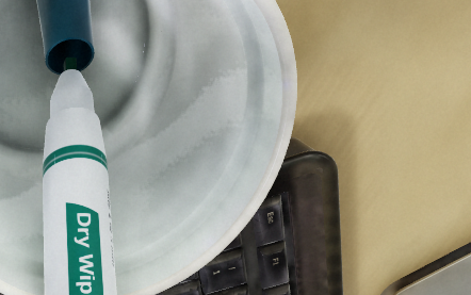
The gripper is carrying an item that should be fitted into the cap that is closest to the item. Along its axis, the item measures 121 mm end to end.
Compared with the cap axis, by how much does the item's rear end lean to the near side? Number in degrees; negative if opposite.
2
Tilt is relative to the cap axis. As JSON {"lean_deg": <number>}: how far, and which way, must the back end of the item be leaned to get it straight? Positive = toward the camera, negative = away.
{"lean_deg": -2}
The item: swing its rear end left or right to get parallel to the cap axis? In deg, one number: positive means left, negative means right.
-3
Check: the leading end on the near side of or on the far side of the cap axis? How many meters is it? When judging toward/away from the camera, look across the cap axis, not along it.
0.0001 m to the far side
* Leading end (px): (69, 59)
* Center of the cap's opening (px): (69, 57)
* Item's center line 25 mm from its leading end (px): (72, 129)
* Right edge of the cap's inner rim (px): (92, 52)
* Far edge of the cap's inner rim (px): (71, 73)
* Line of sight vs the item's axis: 46°
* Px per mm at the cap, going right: 3.5
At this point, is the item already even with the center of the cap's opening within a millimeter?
Yes
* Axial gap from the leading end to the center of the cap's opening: 0.0007 m
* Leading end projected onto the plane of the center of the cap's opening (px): (68, 57)
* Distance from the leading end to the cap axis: 0.0003 m
